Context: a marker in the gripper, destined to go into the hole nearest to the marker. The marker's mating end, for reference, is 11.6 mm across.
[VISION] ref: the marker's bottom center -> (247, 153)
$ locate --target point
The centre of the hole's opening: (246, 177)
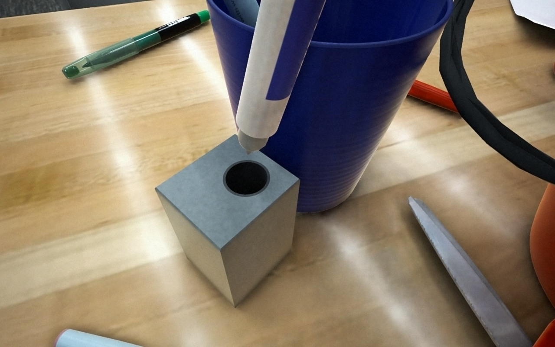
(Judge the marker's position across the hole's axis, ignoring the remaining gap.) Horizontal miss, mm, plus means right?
1 mm
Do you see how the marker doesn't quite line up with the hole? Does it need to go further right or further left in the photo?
It needs to go further left.
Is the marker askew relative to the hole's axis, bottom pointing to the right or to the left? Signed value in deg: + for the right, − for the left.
-12.1
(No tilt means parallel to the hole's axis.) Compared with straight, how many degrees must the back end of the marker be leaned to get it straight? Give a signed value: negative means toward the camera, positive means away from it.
+7.9°
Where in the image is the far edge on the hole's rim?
(245, 162)
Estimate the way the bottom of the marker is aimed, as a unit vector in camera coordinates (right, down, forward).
[-0.25, 0.53, 0.81]
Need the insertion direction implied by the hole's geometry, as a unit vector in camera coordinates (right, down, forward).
[-0.02, 0.64, 0.77]
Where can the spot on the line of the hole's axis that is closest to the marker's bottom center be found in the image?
(244, 154)
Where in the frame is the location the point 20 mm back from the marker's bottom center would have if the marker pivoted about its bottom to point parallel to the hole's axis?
(244, 100)
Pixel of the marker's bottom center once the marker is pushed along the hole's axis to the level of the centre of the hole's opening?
(249, 176)
